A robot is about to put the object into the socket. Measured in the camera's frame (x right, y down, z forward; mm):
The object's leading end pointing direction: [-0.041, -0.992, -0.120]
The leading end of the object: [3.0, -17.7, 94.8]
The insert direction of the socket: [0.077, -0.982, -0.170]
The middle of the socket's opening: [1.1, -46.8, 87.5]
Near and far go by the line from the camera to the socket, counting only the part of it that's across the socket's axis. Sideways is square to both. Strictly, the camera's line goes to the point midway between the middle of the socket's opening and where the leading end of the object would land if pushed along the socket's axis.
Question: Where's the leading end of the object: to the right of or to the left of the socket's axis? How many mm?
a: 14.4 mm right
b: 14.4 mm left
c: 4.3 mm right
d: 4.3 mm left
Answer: c
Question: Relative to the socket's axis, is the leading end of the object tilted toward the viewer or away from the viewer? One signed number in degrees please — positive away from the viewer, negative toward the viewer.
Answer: 3
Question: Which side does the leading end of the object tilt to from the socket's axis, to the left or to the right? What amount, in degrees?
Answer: left, 7°
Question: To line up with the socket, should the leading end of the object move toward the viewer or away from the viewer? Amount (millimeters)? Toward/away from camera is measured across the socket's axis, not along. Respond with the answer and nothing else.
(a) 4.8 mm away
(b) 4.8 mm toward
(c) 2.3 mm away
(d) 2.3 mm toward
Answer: d
